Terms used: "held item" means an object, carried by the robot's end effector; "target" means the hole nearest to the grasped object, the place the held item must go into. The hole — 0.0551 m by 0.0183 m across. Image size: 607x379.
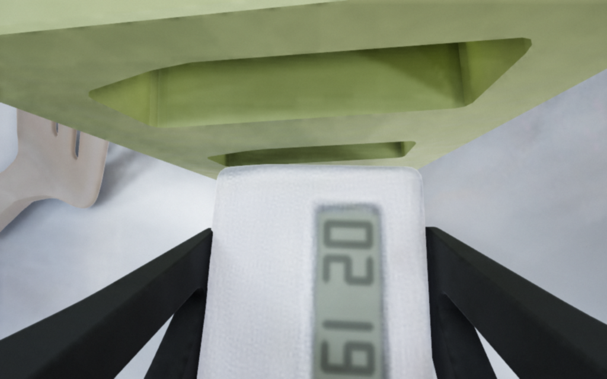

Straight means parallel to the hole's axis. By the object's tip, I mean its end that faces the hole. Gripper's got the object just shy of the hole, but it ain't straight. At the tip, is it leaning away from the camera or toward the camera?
Away

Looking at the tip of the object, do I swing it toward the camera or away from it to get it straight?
Toward

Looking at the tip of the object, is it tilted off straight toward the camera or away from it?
Away

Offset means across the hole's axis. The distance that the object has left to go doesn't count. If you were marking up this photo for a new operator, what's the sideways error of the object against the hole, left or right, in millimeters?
Right, 1.9 mm

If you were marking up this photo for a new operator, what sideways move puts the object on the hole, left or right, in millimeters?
Left, 1.9 mm

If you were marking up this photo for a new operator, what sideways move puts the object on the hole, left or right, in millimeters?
Left, 1.9 mm

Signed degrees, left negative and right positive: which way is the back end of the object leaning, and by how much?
-4°

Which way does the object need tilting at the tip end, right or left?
Left

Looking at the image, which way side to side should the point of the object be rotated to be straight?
Left
